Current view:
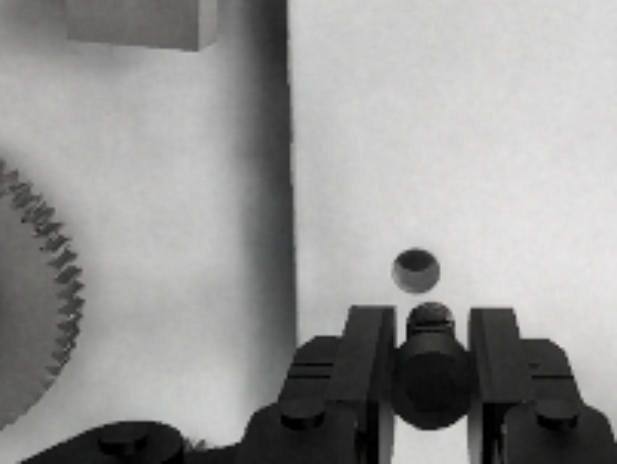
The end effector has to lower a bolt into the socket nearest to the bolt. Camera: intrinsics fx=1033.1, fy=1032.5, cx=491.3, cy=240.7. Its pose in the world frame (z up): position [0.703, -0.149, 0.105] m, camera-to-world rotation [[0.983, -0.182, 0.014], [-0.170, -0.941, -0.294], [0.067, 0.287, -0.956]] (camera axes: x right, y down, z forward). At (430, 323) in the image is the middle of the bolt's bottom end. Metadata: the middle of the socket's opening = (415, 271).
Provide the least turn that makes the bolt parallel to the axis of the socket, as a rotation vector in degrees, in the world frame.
[0, 0, 0]
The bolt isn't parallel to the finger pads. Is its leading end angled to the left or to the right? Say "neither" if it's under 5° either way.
neither
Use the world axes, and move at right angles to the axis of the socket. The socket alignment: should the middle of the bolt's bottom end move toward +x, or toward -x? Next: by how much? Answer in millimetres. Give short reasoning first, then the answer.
Move to the right ≈ -2.7 mm, along [0.98, -0.18, 0.00]
Move away from the viewer ≈ -3.2 mm, along [-0.18, -0.98, 0.00]
x: -2.7 × 0.98 + -3.2 × -0.18 = -2.1 mm
Answer: -x, 2.1 mm
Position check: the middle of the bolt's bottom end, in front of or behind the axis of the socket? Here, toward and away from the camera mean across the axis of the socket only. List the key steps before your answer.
Leading end at (430, 323), socket at (415, 271)
Gap along the axis ≈ 18.5 mm
Pushed straight in, it lands at (429, 287)
Its miss has a component of 16.1 px away from the viewer
Scale that way ≈ 5.0 px/mm
Offset = 16.1 / 5.0 = 3.2 mm
Answer: Behind
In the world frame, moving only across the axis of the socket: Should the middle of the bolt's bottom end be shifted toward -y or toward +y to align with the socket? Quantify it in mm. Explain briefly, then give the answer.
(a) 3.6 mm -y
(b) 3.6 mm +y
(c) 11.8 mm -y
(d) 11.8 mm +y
Move to the right ≈ -2.7 mm, along [0.98, -0.18, 0.00]
Move away from the viewer ≈ -3.2 mm, along [-0.18, -0.98, 0.00]
y: -2.7 × -0.18 + -3.2 × -0.98 = 3.6 mm
Answer: b
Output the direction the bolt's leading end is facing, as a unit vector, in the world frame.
[0.00, -0.01, -1.00]
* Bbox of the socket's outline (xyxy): [391, 249, 439, 294]
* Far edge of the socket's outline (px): (415, 294)
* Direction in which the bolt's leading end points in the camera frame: [-0.06, -0.28, 0.96]
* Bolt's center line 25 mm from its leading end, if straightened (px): (432, 383)
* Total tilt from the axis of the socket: 0°
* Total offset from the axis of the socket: 4.2 mm
